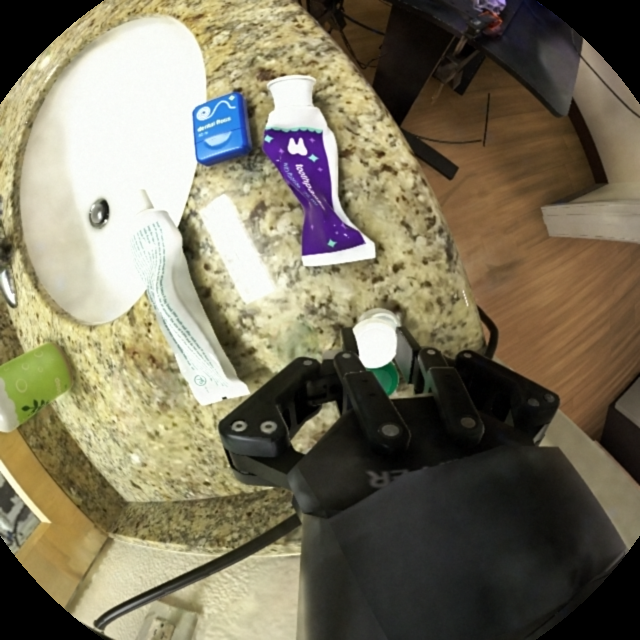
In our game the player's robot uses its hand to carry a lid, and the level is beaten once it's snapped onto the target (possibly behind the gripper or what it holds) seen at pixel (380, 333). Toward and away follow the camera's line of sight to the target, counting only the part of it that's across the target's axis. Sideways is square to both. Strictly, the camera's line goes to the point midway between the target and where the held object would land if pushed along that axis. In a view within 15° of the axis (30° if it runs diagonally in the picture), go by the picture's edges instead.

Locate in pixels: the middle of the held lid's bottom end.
[372, 341]
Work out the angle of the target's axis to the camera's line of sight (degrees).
21°
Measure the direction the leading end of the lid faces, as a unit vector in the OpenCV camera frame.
[0.02, -0.31, 0.95]
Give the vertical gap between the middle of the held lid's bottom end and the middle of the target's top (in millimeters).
7.8 mm
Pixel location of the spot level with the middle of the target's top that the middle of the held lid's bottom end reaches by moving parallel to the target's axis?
[371, 337]
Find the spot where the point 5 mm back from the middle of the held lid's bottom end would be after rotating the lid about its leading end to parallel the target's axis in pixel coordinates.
[373, 344]
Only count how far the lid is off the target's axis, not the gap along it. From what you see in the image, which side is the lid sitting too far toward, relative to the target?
The left
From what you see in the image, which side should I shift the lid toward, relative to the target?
The right
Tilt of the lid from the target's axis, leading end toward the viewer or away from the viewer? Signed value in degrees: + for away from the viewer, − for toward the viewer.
-3
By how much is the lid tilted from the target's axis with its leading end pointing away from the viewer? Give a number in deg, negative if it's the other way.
-3
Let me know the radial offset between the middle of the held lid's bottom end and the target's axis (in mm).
6.8 mm
